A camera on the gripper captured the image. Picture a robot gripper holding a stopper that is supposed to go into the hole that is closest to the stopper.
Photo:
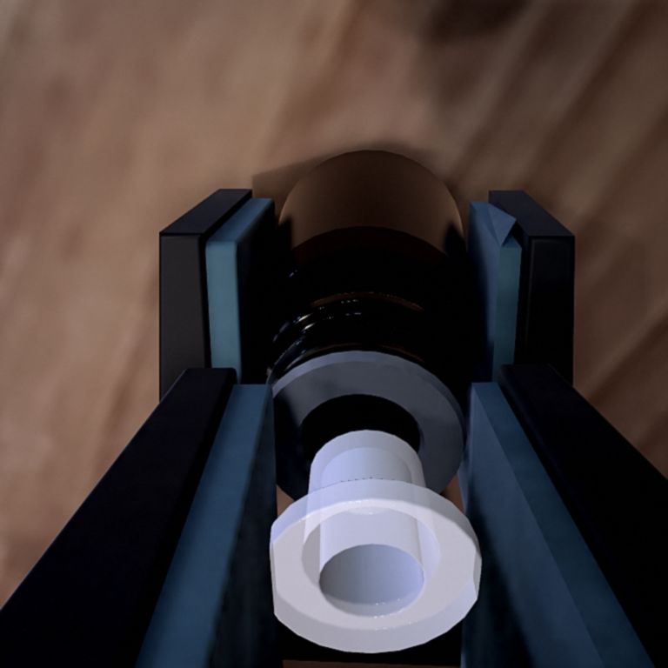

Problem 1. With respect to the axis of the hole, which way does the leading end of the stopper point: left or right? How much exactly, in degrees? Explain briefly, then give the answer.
Leading end at (366, 473)
10 mm back along its center line: (370, 558)
If it were straight, that would be at (363, 557)
The difference has a component of 7.6 px right
At about 12.73 px/mm, that's 7.6 / 12.73 = 0.6 mm
Its back end leans asin(0.6 / 10) = 3° that way, so its leading end points left
=> Left, 3 degrees
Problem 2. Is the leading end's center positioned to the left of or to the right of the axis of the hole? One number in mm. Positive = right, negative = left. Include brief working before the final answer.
Leading end at (366, 473), hole at (360, 446)
Gap along the axis ≈ 1.7 mm
Pushed straight in, it lands at (366, 460)
Its miss has a component of 6.8 px right
Scale that way ≈ 11.07 px/mm
Offset = 6.8 / 11.07 = 0.6 mm
=> +0.6
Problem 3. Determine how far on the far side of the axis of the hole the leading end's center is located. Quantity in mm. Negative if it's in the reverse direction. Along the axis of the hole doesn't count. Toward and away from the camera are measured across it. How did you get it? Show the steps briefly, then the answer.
Leading end at (366, 473), hole at (360, 446)
Gap along the axis ≈ 1.7 mm
Pushed straight in, it lands at (366, 460)
Its miss has a component of 14.4 px to the far side
Scale that way ≈ 8.59 px/mm
Offset = 14.4 / 8.59 = 1.7 mm
=> +1.7
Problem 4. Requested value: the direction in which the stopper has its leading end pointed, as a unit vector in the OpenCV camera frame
[0.00, -0.52, 0.85]
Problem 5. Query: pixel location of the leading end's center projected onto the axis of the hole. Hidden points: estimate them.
(359, 458)
